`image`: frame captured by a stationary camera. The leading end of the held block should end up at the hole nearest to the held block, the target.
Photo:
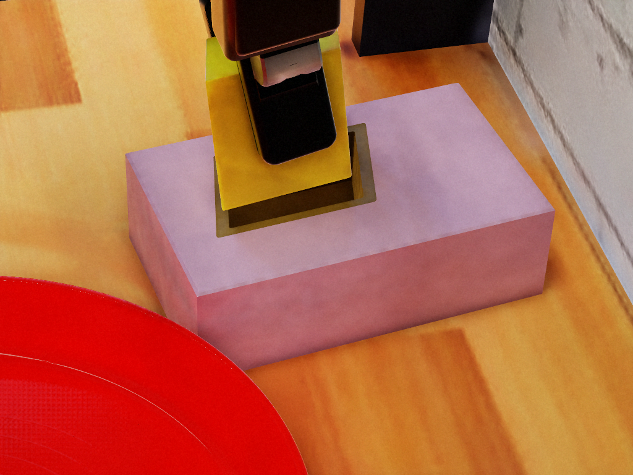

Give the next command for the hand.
Tilt the held block's top 7.0° to the right and 11.0° nearer to the camera, pivoting on its leading end. Move the held block 2 mm to the right and 2 mm further from the camera. Then push it straight in.
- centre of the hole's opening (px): (294, 178)
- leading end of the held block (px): (286, 170)
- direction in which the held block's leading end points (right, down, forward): [0.09, 0.86, 0.50]
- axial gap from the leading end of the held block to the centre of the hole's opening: 4 mm
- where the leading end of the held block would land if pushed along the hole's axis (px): (285, 181)
